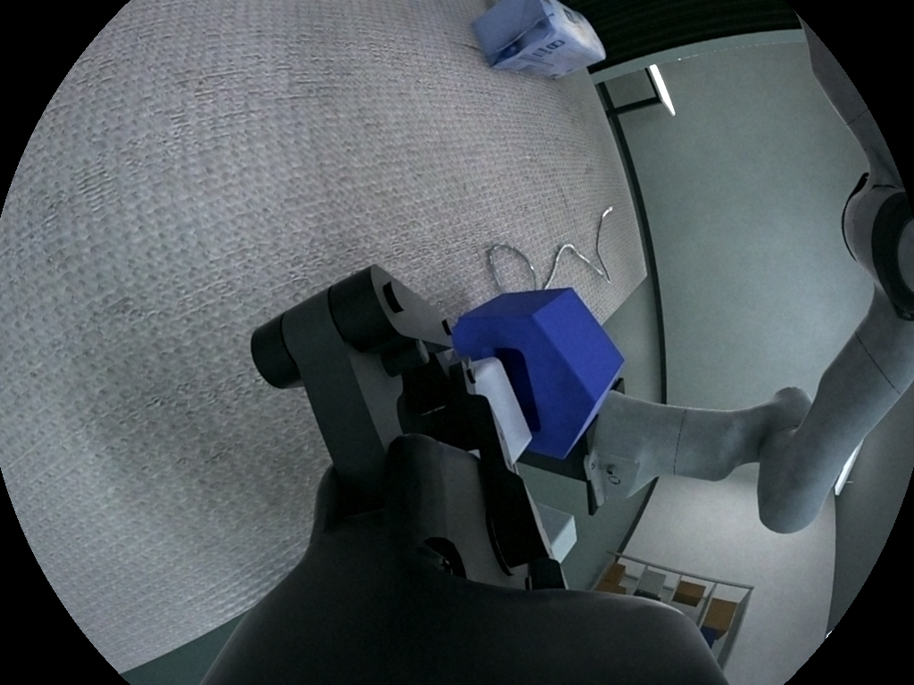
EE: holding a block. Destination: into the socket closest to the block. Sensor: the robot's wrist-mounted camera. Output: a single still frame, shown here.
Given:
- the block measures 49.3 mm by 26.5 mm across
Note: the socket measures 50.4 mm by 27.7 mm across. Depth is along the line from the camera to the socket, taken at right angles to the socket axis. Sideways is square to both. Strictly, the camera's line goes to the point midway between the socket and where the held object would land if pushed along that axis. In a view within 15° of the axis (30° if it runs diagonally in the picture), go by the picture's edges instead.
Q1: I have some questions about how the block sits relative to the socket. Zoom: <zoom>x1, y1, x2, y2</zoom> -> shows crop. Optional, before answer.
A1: <zoom>410, 300, 590, 480</zoom>
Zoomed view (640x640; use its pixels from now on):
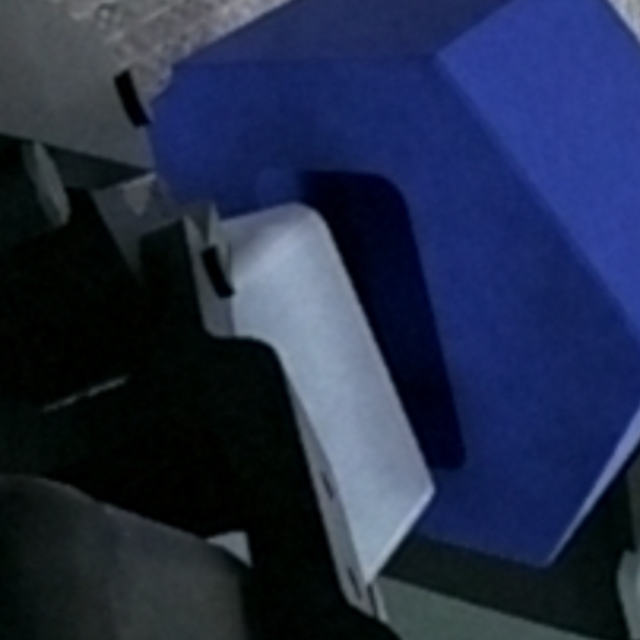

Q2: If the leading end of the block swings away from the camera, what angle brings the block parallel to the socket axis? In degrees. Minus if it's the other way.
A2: -10

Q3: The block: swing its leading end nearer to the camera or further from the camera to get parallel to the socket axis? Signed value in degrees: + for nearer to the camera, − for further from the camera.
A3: 10

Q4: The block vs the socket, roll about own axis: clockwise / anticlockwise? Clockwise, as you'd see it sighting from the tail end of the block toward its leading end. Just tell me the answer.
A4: Anticlockwise

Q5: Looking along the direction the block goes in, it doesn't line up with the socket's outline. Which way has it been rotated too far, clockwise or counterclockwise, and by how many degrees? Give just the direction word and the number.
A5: counterclockwise 11

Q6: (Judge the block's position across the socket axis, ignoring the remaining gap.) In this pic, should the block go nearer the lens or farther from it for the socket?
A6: Nearer

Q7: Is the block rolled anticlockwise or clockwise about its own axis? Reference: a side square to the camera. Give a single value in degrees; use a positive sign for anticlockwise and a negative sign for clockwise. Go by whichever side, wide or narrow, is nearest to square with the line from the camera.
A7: -29

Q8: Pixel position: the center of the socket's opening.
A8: [362, 324]

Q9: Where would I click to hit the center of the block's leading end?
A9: [305, 370]

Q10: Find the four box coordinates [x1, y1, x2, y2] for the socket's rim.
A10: [248, 167, 470, 475]

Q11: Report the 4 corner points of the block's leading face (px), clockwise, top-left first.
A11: [170, 234], [314, 197], [441, 506], [297, 513]

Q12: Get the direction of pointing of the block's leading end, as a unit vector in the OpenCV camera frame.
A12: [0.57, -0.36, 0.74]

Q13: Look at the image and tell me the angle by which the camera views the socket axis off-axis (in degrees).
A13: 51°

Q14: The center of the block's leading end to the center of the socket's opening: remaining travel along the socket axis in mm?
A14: 11.4 mm

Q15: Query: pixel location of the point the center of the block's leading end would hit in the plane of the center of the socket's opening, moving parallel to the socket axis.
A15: [352, 329]

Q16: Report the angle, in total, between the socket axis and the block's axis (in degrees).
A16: 11°
